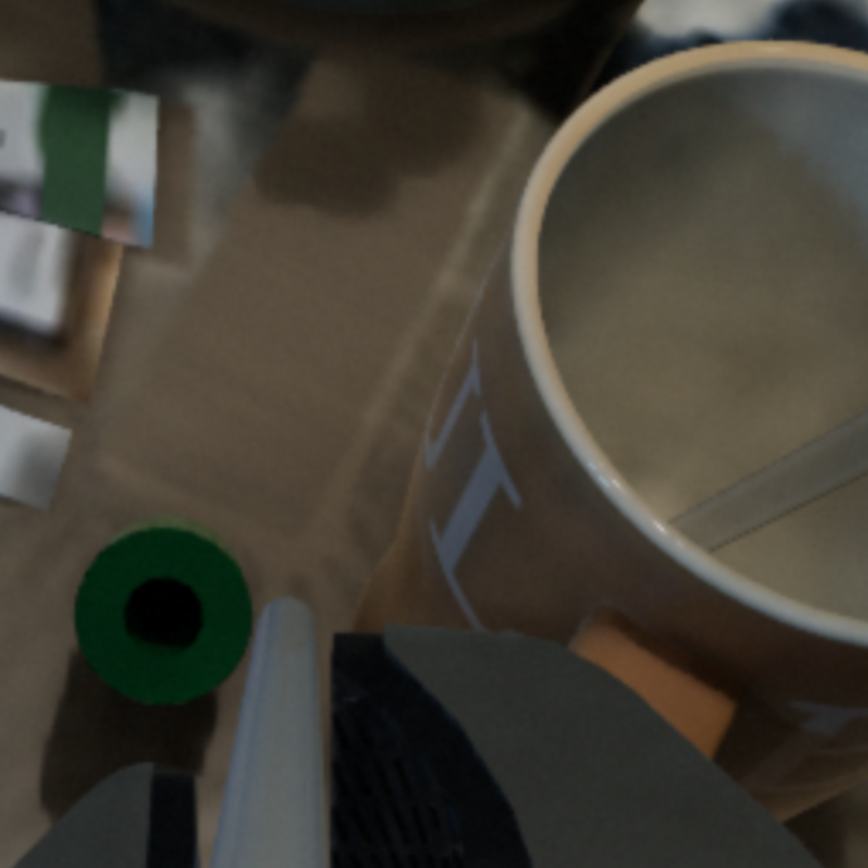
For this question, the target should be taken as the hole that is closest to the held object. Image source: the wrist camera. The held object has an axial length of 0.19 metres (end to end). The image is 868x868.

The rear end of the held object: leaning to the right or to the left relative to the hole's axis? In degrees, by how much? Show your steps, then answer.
Leading end at (287, 625)
50 mm back along its center line: (283, 675)
If it were straight, that would be at (308, 668)
The difference has a component of 24.6 px to the left
At about 8.99 px/mm, that's 24.6 / 8.99 = 2.7 mm
Its rear end leans asin(2.7 / 50) = 3° that way, so its leading end points to the right
Answer: left, 3 degrees

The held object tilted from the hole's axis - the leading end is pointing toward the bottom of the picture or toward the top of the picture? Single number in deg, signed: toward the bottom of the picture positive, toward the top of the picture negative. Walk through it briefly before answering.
Leading end at (287, 625)
50 mm back along its center line: (283, 675)
If it were straight, that would be at (308, 668)
The difference has a component of 6.9 px toward the bottom of the picture
At about 8.96 px/mm, that's 6.9 / 8.96 = 0.8 mm
Its rear end leans asin(0.8 / 50) = 1° that way, so its leading end points toward the top of the picture
Answer: -1

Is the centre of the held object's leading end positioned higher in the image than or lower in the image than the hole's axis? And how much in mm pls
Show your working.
Leading end at (287, 625), hole at (163, 616)
Gap along the axis ≈ 28.3 mm
Pushed straight in, it lands at (278, 607)
Its miss has a component of 8.9 px toward the top of the picture
Scale that way ≈ 6.73 px/mm
Offset = 8.9 / 6.73 = 1.3 mm
Answer: higher, 1.3 mm
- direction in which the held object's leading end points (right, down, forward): [0.03, -0.06, 1.00]
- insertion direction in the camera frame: [-0.02, -0.04, 1.00]
